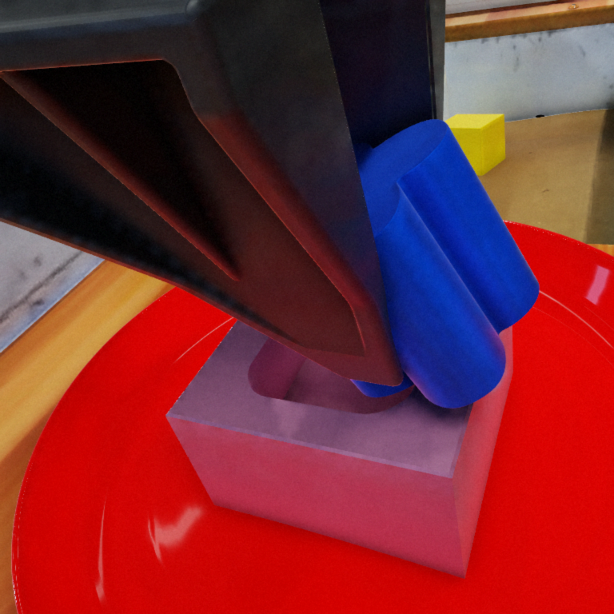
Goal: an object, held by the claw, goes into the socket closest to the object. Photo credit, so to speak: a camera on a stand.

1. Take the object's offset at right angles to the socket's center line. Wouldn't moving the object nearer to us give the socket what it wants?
No

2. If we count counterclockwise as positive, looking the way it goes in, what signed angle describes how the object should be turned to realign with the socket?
13°

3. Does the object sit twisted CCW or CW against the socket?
It sits twisted 13° CW.

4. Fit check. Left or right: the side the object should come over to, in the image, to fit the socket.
Left

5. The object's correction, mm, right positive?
-22 mm

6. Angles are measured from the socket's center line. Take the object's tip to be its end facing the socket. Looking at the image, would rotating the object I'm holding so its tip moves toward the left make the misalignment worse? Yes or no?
No

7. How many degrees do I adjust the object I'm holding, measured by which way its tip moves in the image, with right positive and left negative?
-23°

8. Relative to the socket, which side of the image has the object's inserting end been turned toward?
Right

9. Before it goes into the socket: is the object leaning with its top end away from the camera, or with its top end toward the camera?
away

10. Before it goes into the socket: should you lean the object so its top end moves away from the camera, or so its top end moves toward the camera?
toward

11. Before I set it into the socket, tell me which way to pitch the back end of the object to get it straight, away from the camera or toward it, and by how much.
Toward the camera by 2°
